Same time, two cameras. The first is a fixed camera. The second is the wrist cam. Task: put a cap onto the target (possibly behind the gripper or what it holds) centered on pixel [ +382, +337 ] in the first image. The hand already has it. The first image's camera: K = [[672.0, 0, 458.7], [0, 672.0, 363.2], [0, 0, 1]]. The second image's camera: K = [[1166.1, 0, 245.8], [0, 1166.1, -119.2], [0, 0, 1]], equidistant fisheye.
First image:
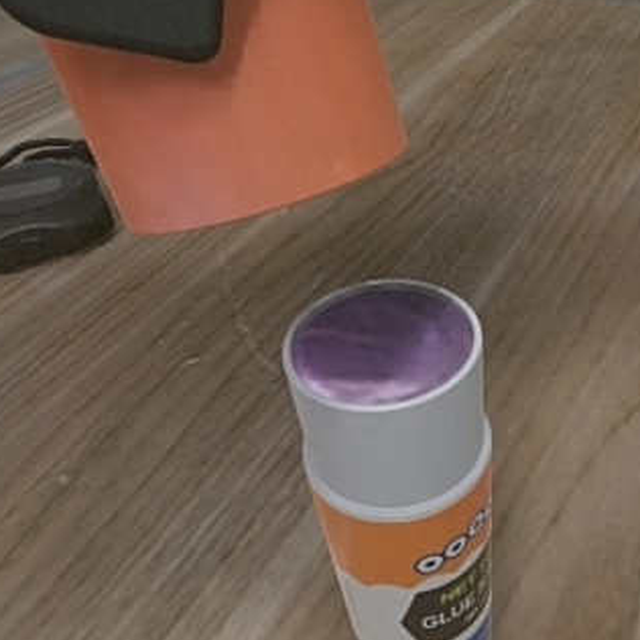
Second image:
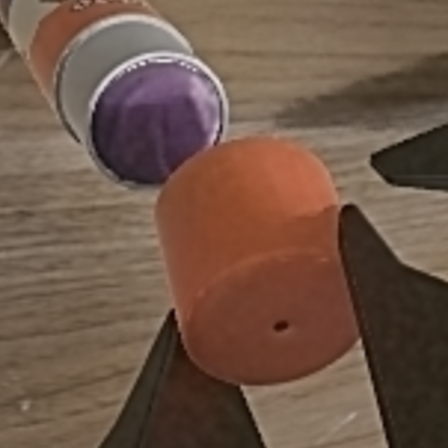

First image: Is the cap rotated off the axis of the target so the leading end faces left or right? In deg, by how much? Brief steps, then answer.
Leading end at (271, 180)
10 mm back along its center line: (230, 69)
If it were straight, that would be at (245, 73)
The difference has a component of 15.9 px left
At about 11.83 px/mm, that's 15.9 / 11.83 = 1.3 mm
Its rear end leans asin(1.3 / 10) = 7° that way, so its leading end points right
So: right, 7°
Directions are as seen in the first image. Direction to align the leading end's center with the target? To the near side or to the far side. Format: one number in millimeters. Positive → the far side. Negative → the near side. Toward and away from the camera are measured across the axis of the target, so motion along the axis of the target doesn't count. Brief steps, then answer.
The first image: leading end at (271, 180), target at (382, 337)
The second image: leading end at (244, 208), target at (158, 123)
Let g be the gap along the axis, d the offset away from the first image's camera, and s the offset to the right in the first image
s ≈ -8.4 mm
In the first image it looks 16.3 mm out along the axis: 0.76 g + 0.64 d + 0.04 s = 16.3
In the second image it looks 1.7 mm across the axis (right is positive): -1.0 d = 1.7
Solving: g = 23.3 mm, d = -1.7 mm
So: 1.7
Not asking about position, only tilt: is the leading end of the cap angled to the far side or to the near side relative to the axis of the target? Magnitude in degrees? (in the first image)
near side, 16°
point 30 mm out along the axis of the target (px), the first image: (346, 91)
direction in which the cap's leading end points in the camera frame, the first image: [0.23, 0.85, 0.47]
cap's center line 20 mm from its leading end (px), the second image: (273, 302)
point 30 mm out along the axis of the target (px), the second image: (219, 196)
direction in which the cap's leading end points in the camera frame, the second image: [-0.20, -0.42, 0.89]
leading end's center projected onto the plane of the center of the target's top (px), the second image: (195, 152)
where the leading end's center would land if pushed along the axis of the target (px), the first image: (314, 358)
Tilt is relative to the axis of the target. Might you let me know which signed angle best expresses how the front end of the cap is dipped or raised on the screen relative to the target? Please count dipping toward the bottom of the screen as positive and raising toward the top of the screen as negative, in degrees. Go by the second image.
-16°
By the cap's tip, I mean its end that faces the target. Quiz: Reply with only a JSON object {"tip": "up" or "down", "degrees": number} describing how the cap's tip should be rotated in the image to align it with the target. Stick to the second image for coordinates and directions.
{"tip": "down", "degrees": 16}
